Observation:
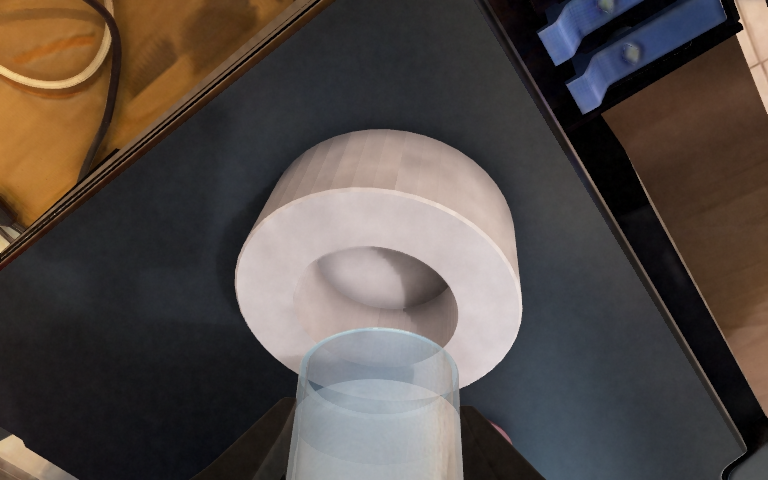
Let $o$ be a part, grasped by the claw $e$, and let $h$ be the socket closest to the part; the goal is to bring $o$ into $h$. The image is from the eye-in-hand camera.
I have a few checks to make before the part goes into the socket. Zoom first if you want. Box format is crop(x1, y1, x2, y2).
crop(180, 90, 570, 480)
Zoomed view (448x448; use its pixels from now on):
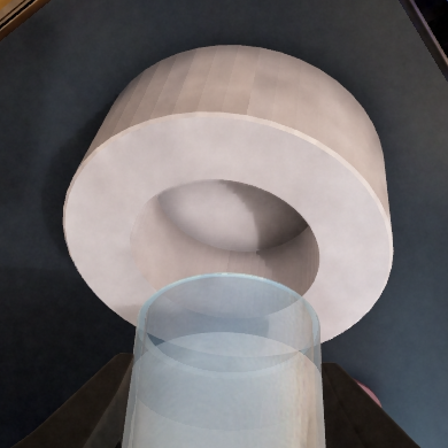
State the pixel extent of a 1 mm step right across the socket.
4.9
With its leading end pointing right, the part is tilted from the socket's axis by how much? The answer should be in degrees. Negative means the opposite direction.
-6
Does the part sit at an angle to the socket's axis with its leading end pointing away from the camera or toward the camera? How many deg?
5° toward
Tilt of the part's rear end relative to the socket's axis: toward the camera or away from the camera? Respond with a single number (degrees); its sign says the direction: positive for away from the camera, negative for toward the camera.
+5
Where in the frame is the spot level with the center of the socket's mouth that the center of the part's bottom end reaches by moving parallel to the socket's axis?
(236, 282)
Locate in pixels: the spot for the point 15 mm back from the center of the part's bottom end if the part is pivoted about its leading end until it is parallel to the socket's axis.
(216, 397)
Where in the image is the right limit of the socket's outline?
(317, 272)
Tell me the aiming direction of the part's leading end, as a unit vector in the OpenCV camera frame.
[0.02, -0.67, 0.74]
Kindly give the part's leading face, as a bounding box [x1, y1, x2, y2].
[137, 271, 320, 376]
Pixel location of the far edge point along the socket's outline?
(213, 316)
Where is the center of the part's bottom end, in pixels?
(228, 328)
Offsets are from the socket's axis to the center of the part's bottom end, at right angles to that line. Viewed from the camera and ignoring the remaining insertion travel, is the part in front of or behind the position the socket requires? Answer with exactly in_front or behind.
behind
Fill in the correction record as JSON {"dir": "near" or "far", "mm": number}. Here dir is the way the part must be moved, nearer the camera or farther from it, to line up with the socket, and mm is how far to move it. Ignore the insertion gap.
{"dir": "near", "mm": 7.2}
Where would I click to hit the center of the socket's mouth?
(223, 255)
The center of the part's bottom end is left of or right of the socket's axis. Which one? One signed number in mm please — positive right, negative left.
+3.6
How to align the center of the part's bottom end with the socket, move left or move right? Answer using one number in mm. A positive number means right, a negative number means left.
-3.6
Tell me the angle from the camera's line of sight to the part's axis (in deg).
57
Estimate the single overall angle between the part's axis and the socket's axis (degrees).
8
